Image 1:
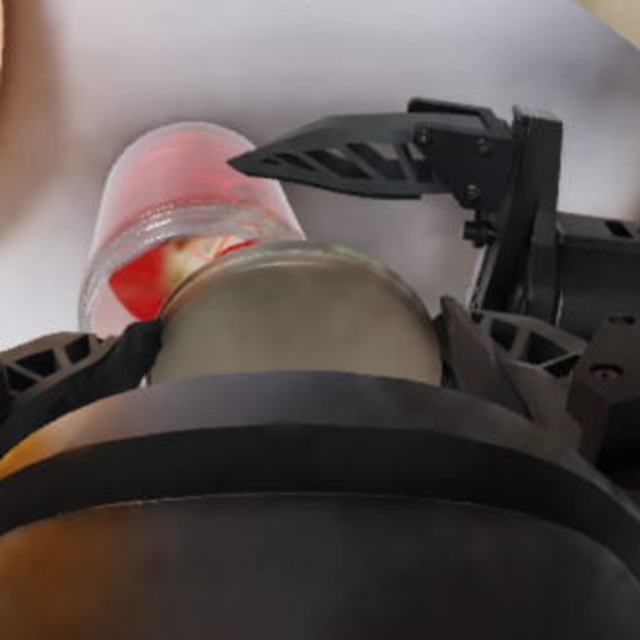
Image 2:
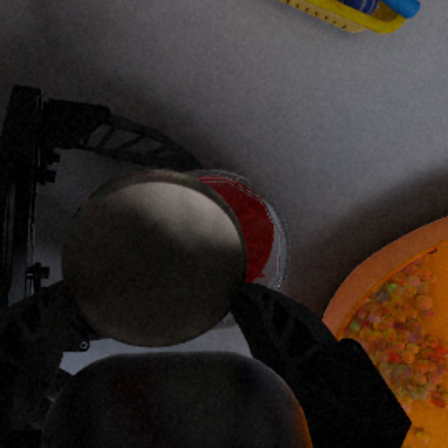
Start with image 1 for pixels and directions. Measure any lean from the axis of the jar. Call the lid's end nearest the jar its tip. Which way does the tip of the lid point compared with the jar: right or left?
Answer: Right
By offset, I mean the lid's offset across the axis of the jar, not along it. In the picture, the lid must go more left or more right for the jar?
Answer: More left
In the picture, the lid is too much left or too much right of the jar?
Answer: Too much right
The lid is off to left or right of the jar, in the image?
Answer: Right
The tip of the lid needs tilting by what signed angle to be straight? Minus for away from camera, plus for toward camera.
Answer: +10.9°
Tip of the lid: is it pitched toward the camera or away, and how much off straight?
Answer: Away, 10.9°
